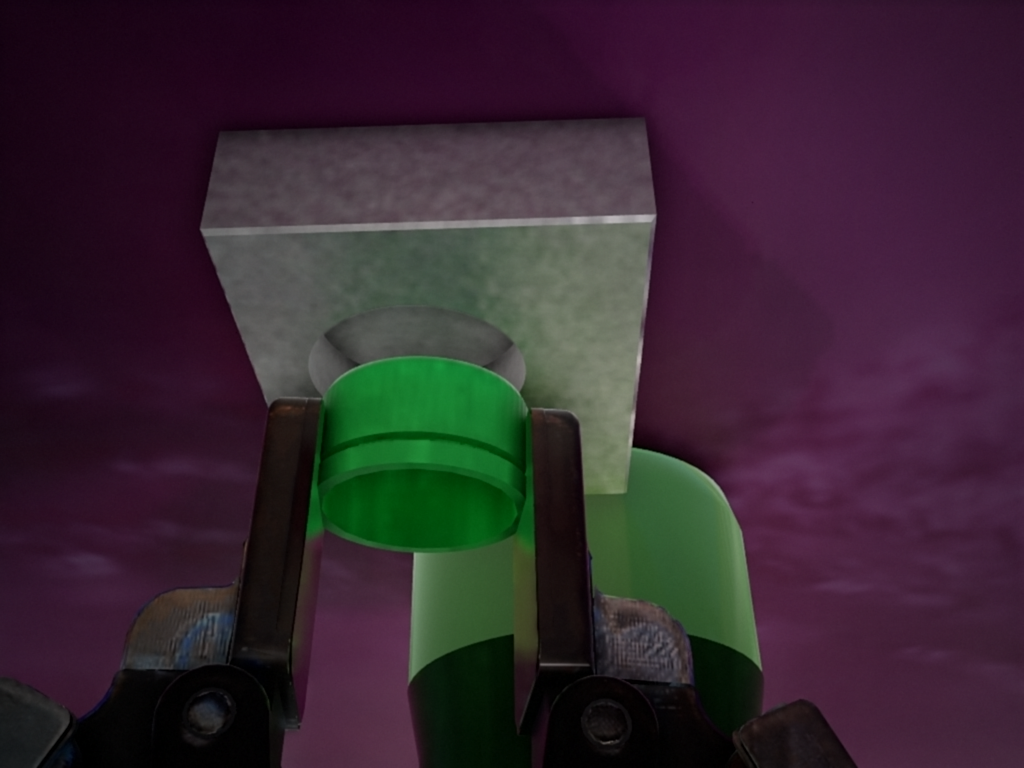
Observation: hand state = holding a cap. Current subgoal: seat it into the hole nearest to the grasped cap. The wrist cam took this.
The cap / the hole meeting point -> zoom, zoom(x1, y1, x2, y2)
zoom(160, 160, 620, 620)
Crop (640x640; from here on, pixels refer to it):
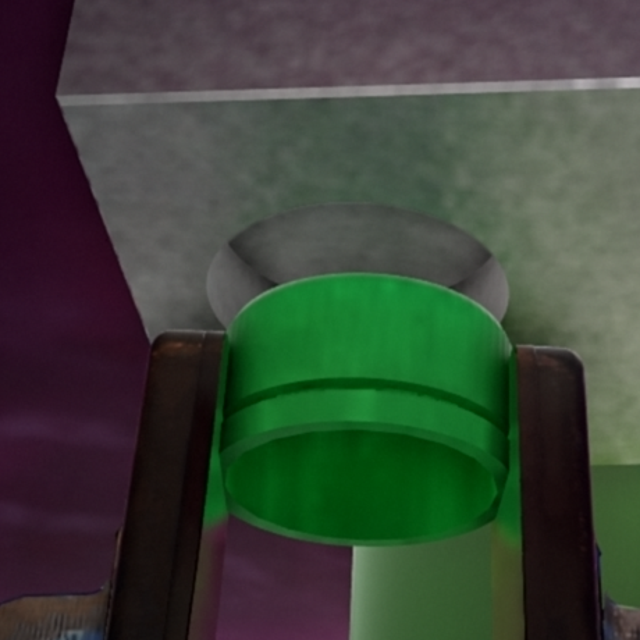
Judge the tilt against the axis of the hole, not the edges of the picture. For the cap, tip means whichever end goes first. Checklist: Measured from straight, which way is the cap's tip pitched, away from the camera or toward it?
The tip is pitched 5° toward the camera.
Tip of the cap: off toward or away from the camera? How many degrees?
Toward, 5°
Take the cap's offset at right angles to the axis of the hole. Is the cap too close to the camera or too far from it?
Too far
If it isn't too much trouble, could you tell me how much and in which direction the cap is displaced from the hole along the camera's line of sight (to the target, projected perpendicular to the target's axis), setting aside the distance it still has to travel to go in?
4.0 mm away from the camera
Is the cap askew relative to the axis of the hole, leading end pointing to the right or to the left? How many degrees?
right, 1°
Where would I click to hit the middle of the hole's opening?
(358, 296)
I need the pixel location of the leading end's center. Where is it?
(369, 339)
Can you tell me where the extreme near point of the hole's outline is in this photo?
(361, 201)
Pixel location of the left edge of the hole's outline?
(206, 289)
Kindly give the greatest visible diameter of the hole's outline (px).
301 px
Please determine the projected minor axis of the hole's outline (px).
174 px
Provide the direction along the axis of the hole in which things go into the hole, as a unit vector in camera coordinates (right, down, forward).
[-0.01, -0.82, 0.57]
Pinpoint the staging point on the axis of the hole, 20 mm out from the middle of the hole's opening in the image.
(350, 472)
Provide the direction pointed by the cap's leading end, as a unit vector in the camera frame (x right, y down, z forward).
[0.01, -0.86, 0.51]
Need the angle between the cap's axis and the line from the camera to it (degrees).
61°
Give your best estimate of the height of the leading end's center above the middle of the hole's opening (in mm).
2.5 mm
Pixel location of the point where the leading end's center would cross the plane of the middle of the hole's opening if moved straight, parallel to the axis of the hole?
(370, 319)
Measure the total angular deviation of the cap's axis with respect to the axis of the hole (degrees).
5°
